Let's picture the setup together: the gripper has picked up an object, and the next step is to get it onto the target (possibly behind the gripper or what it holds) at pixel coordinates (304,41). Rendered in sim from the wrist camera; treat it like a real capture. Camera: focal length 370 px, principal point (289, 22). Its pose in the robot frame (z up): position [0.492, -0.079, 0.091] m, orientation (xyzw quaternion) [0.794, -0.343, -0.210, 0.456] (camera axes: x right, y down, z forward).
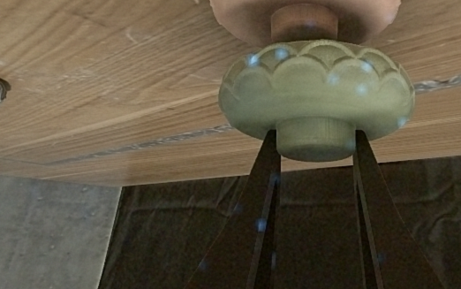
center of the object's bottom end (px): (314, 79)
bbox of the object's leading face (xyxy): [228, 36, 403, 109]
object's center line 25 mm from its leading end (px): (315, 149)
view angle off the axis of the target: 63.1°
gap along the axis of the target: 1.61 cm
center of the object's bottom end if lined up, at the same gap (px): (304, 80)
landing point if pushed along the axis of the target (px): (314, 40)

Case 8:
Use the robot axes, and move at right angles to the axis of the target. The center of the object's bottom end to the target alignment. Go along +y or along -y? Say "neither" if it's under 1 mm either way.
+y

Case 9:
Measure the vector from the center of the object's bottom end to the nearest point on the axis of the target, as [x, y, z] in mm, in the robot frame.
[-3.2, 2.4, 0.0]

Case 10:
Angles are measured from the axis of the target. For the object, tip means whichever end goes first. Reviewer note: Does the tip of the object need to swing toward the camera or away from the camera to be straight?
The tip needs to swing 3.3° toward the camera.

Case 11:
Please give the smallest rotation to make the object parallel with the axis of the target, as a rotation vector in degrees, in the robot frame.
[2, -2, 0]

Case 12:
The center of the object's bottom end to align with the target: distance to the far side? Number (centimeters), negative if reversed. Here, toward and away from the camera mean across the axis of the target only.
0.06

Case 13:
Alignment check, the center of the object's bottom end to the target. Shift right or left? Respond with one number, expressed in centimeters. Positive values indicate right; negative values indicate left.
-0.39

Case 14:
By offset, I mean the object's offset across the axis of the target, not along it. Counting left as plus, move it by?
3.9 mm

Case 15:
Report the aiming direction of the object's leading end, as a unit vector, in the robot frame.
[-0.04, -0.04, -1.00]
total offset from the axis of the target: 0.40 cm
